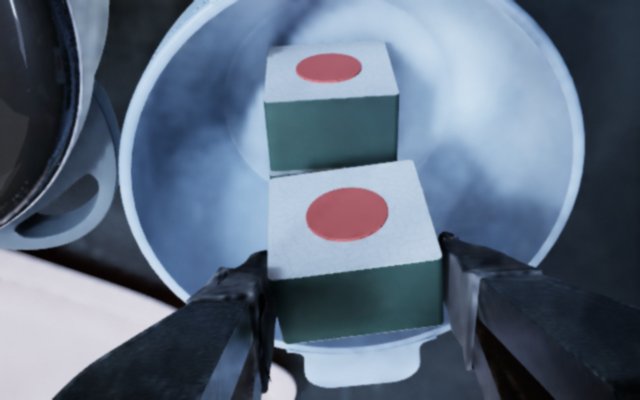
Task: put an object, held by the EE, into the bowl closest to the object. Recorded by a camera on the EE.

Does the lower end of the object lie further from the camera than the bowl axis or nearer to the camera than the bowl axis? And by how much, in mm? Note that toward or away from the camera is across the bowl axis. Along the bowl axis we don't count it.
nearer, 0.6 mm

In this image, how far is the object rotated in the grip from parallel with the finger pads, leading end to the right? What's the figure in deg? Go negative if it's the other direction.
-1.3

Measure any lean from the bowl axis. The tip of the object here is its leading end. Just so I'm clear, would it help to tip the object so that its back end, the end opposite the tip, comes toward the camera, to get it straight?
Yes

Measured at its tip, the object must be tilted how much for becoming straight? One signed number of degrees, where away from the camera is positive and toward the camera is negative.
+2.5°

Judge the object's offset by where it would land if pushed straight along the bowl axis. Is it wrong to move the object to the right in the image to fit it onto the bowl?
No

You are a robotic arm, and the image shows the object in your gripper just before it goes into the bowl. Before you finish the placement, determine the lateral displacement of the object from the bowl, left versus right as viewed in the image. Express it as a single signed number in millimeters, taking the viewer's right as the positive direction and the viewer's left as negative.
-2.9 mm

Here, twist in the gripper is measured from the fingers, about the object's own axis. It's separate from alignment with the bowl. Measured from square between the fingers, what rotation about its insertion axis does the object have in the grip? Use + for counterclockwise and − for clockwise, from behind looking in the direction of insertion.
4.5°

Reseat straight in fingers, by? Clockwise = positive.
+4.5°

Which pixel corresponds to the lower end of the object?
[345, 200]

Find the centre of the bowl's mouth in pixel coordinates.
[355, 195]

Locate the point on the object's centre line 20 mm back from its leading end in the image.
[351, 253]

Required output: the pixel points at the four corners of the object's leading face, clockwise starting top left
[268, 178], [413, 158], [416, 221], [282, 239]

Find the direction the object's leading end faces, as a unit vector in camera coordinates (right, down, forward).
[-0.05, -0.61, 0.79]

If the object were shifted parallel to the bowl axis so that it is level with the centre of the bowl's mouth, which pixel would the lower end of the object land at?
[344, 195]

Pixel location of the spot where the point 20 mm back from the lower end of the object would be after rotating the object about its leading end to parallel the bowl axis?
[353, 250]

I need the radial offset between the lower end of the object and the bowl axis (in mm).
3.0 mm
